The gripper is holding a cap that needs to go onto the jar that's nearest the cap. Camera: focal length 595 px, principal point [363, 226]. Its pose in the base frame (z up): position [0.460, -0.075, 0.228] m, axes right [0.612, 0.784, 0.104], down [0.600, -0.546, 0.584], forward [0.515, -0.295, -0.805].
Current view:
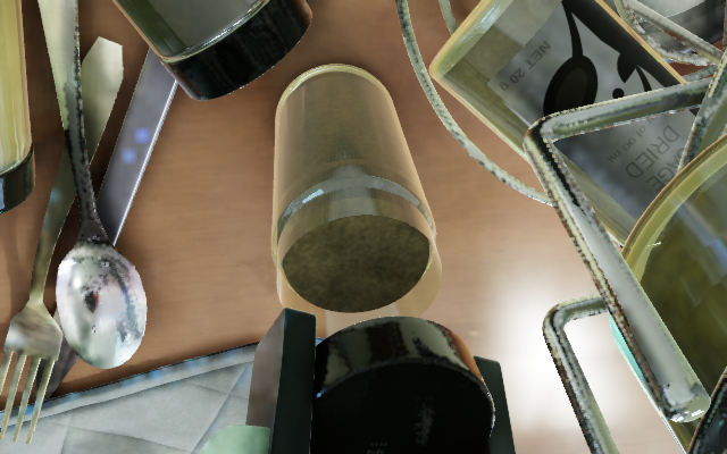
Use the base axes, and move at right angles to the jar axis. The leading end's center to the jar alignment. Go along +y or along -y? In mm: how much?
7.4 mm +y

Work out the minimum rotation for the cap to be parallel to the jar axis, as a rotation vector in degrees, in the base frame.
[7, 2, 0]

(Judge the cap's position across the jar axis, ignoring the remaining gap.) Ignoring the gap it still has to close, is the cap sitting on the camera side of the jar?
No

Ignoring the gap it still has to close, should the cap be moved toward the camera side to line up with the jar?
Yes

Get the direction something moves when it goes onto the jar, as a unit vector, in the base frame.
[0.00, 0.00, -1.00]

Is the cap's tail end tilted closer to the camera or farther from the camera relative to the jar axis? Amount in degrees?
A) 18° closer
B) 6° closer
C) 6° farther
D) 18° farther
B

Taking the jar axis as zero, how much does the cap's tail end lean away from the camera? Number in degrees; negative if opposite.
-6

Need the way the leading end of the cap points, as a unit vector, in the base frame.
[0.04, -0.12, -0.99]

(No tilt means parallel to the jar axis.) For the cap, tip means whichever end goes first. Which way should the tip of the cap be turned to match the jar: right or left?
Right

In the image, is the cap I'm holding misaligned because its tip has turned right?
No

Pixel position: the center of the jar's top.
[356, 259]

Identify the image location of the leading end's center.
[382, 391]

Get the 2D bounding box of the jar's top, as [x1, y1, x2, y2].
[281, 196, 429, 313]

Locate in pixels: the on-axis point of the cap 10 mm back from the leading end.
[392, 425]

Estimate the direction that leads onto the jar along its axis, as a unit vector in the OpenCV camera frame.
[-0.10, -0.58, 0.80]

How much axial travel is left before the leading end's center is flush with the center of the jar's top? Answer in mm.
28.9 mm

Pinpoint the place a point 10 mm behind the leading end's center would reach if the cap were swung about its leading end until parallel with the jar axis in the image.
[389, 429]

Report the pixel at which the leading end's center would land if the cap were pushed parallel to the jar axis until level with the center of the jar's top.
[368, 304]
